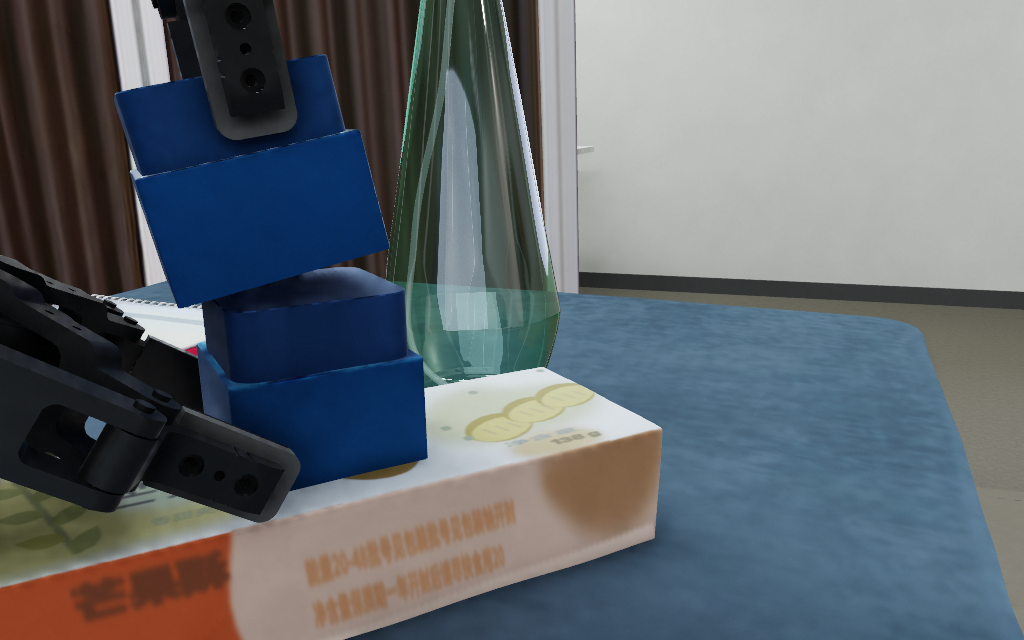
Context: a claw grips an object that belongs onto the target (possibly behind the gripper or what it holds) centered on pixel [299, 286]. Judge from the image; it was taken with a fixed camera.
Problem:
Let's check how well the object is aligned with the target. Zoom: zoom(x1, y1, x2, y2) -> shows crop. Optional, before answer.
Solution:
zoom(0, 0, 440, 440)
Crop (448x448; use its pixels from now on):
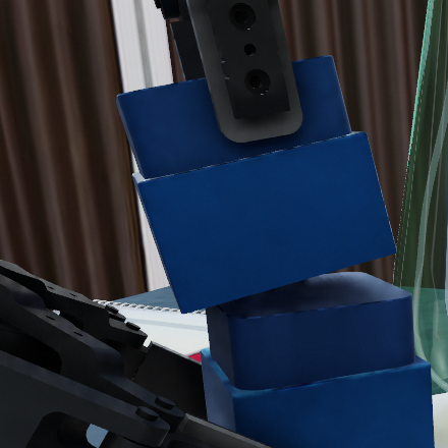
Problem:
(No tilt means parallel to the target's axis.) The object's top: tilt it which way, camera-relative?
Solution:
Away from the camera.
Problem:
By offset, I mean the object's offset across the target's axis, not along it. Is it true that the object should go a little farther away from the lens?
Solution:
Yes
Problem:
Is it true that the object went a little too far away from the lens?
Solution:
No
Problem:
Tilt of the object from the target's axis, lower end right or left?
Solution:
Right
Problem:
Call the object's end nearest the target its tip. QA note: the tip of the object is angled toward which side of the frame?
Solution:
Right
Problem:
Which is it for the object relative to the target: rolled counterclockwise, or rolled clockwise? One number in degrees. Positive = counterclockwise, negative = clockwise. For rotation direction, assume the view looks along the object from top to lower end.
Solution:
-3
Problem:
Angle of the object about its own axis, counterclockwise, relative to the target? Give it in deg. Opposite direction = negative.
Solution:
-3
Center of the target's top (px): (305, 291)
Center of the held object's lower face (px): (276, 266)
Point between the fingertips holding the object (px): (245, 126)
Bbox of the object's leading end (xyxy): [167, 231, 399, 315]
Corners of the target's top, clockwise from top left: (198, 287), (360, 269), (421, 296), (231, 320)
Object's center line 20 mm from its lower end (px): (258, 206)
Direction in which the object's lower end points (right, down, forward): [0.19, 0.93, 0.31]
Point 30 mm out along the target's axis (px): (297, 202)
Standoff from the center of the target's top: 10.0 mm
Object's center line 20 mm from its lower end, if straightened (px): (270, 205)
